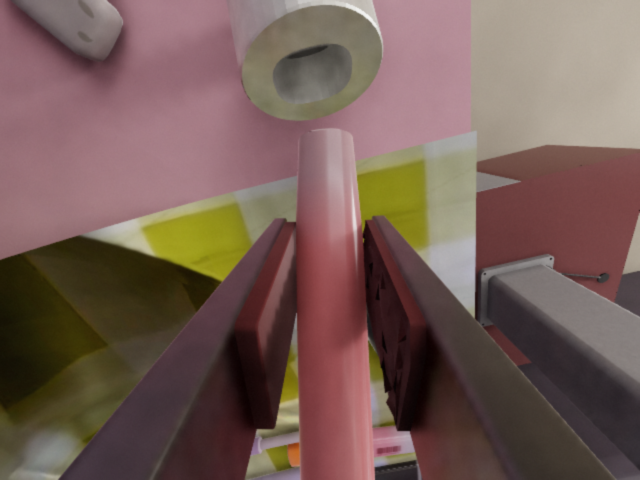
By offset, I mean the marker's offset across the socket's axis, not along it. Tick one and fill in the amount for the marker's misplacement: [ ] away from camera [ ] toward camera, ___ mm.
Away from camera, 6 mm
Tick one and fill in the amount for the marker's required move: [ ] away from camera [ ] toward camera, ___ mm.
Toward camera, 6 mm
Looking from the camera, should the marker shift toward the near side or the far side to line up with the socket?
Near side
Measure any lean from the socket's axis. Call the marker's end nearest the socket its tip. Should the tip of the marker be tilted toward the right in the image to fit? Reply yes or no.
no
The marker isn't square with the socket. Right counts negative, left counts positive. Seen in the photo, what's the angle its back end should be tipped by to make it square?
-10°
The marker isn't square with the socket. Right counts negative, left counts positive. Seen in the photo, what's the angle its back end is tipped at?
10°
